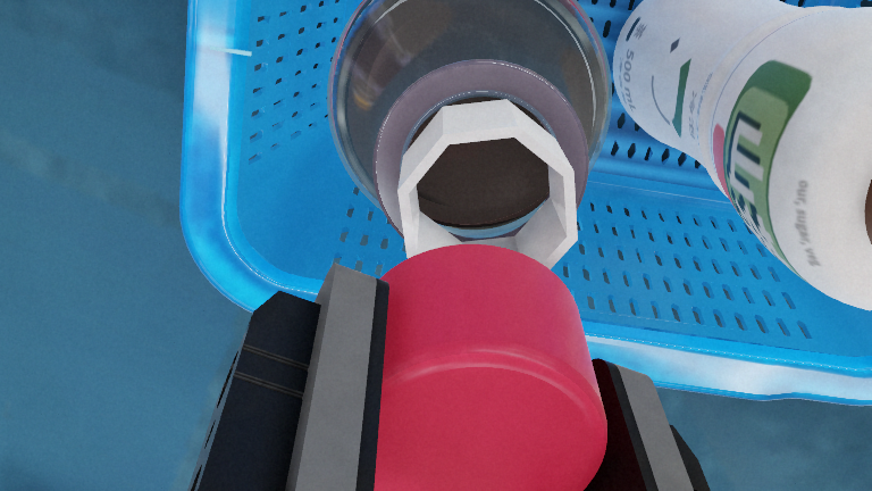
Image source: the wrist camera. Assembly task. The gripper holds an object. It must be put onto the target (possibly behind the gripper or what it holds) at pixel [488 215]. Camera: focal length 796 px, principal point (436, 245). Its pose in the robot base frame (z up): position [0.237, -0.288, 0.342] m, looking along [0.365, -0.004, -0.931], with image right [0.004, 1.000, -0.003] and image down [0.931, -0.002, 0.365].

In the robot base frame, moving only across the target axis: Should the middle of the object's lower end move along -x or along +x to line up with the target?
-x

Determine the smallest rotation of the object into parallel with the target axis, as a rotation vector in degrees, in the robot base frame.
[1, -12, 0]

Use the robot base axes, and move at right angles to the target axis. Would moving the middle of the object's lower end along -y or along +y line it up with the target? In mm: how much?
+y, 3 mm

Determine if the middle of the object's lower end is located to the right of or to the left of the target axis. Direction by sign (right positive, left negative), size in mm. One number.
-5

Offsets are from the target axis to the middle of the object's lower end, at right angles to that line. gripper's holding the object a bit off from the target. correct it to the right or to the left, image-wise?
to the right

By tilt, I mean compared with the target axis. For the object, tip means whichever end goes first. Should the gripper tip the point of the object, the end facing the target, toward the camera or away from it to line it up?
Away from it

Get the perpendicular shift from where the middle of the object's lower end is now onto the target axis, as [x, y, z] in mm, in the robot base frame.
[-15.4, 2.8, 0.0]

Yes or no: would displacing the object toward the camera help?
Yes

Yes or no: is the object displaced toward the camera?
No

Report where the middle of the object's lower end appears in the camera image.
(467, 339)

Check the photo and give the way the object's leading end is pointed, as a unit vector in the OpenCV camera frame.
[-0.01, -0.54, 0.84]

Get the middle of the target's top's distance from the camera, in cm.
10.6 cm

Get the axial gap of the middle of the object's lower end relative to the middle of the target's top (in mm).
6 mm

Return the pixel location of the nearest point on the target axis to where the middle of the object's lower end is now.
(491, 230)

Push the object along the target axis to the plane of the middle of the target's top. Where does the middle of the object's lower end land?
(466, 319)
